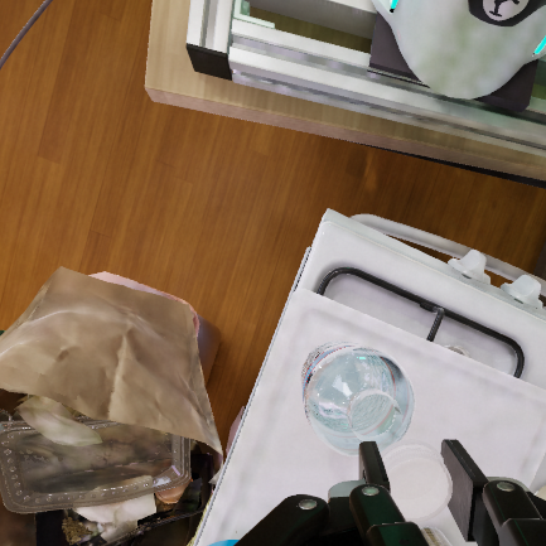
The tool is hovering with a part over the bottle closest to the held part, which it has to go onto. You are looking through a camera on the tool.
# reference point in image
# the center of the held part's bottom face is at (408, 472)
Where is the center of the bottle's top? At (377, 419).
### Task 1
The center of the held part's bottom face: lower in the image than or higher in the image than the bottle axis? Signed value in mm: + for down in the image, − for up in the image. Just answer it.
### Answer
14.0

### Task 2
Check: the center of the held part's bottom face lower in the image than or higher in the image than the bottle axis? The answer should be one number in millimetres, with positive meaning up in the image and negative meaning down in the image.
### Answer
-14.0

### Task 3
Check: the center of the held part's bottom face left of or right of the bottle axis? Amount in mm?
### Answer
5.5 mm right

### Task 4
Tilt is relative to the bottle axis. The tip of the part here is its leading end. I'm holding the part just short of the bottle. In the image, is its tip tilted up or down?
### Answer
Up

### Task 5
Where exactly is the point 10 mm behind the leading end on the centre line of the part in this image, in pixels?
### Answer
(413, 485)

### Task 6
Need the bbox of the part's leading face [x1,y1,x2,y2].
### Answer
[372, 439, 444, 504]

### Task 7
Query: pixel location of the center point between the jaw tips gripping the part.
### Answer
(407, 462)

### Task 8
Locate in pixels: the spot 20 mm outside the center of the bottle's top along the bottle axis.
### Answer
(386, 429)

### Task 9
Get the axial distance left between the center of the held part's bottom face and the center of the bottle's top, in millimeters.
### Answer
35.5

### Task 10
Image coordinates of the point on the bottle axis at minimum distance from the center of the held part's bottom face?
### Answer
(395, 438)

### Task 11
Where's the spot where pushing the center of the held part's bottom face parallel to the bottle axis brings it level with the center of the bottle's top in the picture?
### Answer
(388, 448)

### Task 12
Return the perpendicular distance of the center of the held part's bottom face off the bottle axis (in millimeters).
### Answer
15.0
